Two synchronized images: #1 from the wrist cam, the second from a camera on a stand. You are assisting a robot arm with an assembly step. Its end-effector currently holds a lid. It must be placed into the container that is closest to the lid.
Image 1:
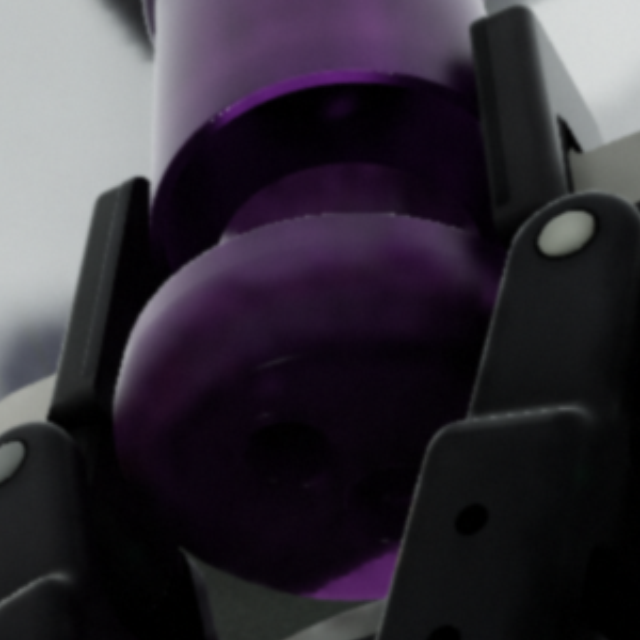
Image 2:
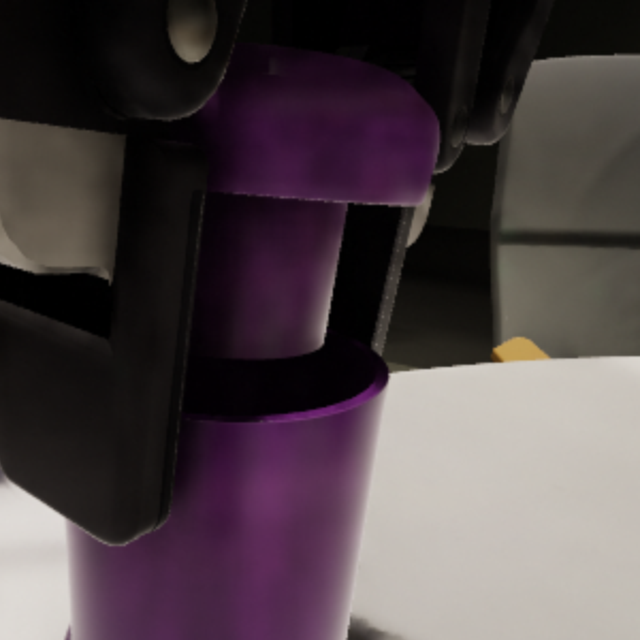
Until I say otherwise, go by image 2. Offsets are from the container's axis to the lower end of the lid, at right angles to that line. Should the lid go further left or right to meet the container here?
right
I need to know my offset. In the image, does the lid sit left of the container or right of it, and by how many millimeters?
Left of it, 1.1 mm
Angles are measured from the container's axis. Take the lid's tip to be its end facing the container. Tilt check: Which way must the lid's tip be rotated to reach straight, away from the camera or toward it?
The tip must be rotated 2.0° away from the camera.
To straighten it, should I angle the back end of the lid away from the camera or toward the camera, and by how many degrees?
Toward the camera, 2.0 degrees
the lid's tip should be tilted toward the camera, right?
no
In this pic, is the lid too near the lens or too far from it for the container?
Too far
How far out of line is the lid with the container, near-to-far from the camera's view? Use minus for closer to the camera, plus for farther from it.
+2.0 mm
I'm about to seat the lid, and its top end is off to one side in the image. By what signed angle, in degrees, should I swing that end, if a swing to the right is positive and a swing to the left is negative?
-3.5°
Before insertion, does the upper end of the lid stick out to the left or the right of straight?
right
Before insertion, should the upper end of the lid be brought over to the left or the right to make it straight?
left
